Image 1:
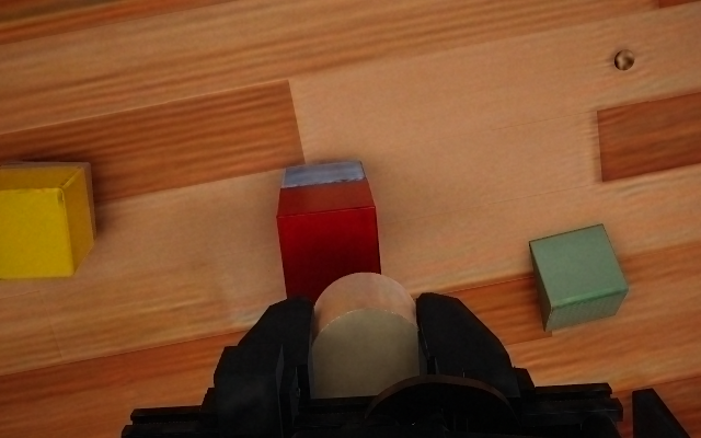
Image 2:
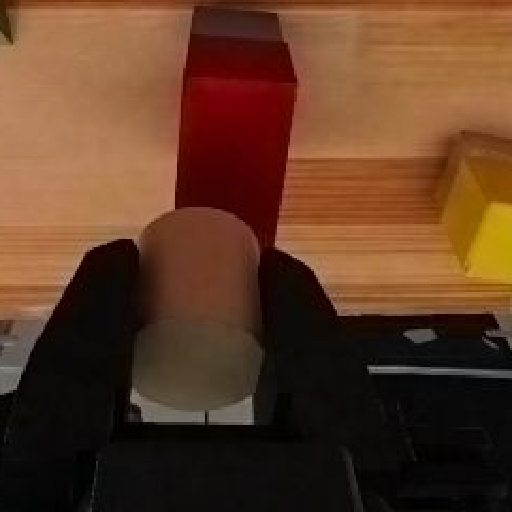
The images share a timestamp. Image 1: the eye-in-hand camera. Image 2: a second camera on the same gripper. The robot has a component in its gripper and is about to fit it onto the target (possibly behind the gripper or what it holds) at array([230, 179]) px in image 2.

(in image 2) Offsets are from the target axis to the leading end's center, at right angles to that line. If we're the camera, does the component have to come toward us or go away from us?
toward us

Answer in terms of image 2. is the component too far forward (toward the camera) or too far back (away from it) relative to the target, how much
too far back, 3.8 mm

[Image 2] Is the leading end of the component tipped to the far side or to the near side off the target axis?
Near side

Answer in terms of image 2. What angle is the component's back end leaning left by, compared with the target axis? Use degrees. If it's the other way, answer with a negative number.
0.8

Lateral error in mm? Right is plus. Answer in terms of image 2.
-7.6 mm

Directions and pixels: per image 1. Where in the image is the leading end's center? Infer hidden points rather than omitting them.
(364, 322)

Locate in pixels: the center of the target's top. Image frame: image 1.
(336, 303)

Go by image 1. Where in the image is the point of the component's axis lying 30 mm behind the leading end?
(374, 366)

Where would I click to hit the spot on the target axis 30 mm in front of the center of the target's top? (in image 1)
(340, 349)

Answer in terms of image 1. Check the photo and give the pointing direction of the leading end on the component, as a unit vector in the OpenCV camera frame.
[-0.06, -0.21, 0.98]

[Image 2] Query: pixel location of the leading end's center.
(197, 250)

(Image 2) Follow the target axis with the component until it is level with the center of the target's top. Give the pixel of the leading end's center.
(202, 190)

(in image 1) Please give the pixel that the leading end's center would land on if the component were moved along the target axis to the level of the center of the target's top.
(358, 288)
